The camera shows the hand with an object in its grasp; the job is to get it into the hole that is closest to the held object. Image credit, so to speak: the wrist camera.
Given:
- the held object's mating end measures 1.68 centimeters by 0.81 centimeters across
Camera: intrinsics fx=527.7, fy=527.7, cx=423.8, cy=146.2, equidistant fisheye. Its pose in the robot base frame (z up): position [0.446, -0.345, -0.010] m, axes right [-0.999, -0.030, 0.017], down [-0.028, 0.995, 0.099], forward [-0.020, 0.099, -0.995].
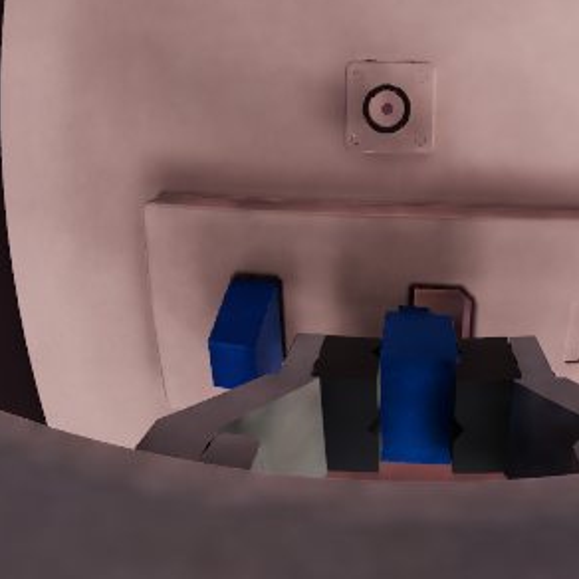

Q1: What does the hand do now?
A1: Shift the object 5.1 mm right and 1.5 mm towards the camera. Then slide it straight in.
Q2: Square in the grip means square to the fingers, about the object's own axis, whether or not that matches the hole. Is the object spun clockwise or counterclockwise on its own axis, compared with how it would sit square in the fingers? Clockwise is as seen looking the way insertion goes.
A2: Clockwise
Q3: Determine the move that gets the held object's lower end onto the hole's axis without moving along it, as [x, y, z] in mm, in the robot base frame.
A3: [-5.0, -1.9, 0.0]
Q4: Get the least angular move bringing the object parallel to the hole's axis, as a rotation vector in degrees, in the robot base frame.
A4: [0, 0, 0]
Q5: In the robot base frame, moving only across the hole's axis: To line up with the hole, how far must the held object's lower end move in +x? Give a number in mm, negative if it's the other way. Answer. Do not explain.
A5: -5.0
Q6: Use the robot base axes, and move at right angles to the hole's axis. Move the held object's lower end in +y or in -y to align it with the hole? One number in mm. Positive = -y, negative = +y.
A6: 1.9
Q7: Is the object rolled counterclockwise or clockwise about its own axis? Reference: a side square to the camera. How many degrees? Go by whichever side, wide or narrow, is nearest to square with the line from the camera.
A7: Clockwise, 3 degrees
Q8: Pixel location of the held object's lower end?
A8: [416, 343]
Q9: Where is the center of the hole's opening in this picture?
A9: [441, 335]
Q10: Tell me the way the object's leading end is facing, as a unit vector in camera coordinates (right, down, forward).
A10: [-0.01, -0.11, 0.99]
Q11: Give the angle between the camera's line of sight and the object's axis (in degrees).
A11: 28 degrees
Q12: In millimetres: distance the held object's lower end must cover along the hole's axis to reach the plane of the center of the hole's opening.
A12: 0.2 mm
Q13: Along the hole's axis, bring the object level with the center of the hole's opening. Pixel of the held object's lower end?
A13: [416, 343]
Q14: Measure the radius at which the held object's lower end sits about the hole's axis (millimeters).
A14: 5.3 mm
